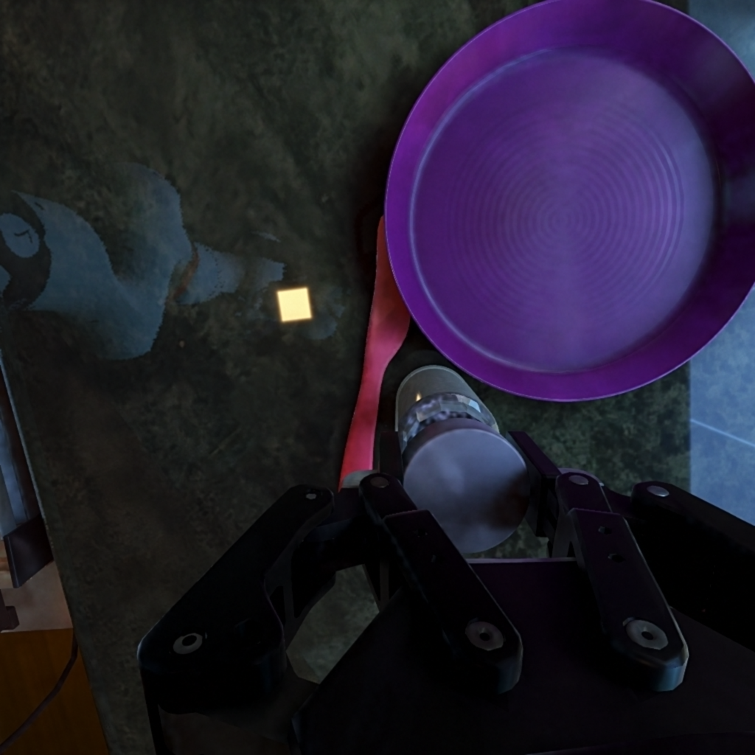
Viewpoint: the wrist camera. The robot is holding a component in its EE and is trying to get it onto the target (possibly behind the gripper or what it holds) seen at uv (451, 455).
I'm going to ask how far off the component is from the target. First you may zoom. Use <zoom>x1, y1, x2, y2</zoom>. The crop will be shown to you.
<zoom>340, 360, 570, 590</zoom>
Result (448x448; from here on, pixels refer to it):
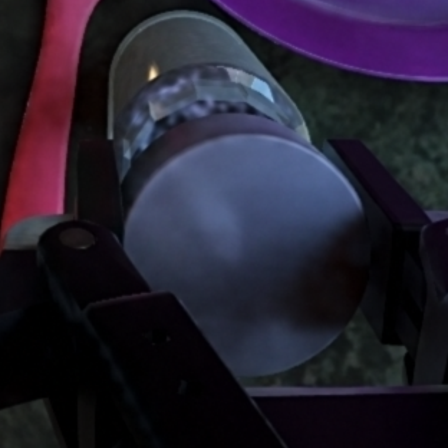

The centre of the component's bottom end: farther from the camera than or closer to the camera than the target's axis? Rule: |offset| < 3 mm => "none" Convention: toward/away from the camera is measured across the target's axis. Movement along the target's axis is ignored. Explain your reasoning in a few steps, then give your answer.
Leading end at (228, 226), target at (216, 185)
Gap along the axis ≈ 7.7 mm
Pushed straight on, it lands at (222, 211)
Its miss has a component of 26.2 px farther from the camera
Scale that way ≈ 4.98 px/mm
Offset = 26.2 / 4.98 = 5.3 mm
Answer: farther

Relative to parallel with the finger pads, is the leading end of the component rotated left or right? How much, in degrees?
0 deg

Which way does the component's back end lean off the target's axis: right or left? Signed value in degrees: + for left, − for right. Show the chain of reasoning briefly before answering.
Leading end at (228, 226)
10 mm back along its center line: (239, 247)
If it were straight, that would be at (235, 249)
The difference has a component of 3.9 px right
At about 5.86 px/mm, that's 3.9 / 5.86 = 0.7 mm
Its back end leans asin(0.7 / 10) = 4° that way, so its leading end points left
Answer: -4

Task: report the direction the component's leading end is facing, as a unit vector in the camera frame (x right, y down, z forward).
[-0.01, -0.13, 0.99]
